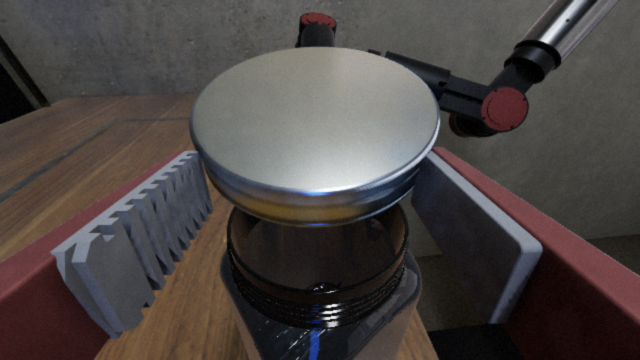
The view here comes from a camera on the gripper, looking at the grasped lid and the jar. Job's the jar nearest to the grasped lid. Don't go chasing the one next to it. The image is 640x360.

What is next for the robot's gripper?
Tilt the grasped lid's top 17° further from the camera, pivoting on its lower end. Shift the grasped lid 7.5 mm nearer to the camera. Then slide it straight on.
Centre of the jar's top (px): [317, 212]
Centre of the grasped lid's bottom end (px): [317, 133]
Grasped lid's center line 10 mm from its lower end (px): [316, 111]
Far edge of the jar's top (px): [317, 167]
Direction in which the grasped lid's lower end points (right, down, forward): [0.02, 0.64, 0.77]
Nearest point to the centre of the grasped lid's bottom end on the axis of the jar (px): [317, 141]
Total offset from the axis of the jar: 7.5 mm
